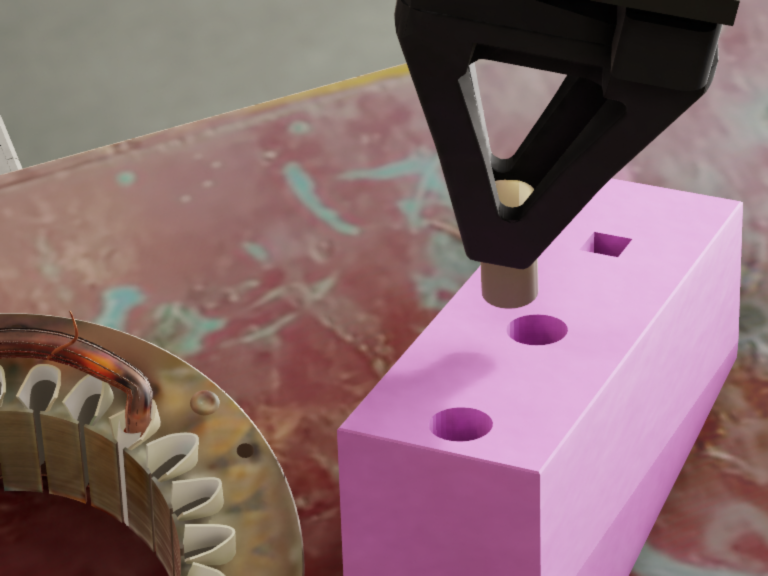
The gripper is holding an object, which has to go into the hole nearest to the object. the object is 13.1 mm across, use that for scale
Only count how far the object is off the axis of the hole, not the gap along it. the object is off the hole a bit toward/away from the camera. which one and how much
toward, 5.9 mm

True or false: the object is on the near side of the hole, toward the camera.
True

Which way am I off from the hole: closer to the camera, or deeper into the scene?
Closer to the camera.

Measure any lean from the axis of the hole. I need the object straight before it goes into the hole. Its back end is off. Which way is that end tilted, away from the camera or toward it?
Toward the camera.

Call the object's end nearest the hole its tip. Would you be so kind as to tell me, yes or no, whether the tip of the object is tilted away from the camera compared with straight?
Yes

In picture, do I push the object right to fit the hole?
Yes

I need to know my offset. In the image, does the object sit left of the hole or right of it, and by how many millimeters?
Left of it, 6.2 mm

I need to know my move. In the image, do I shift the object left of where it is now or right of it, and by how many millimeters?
Right of it, 6.2 mm
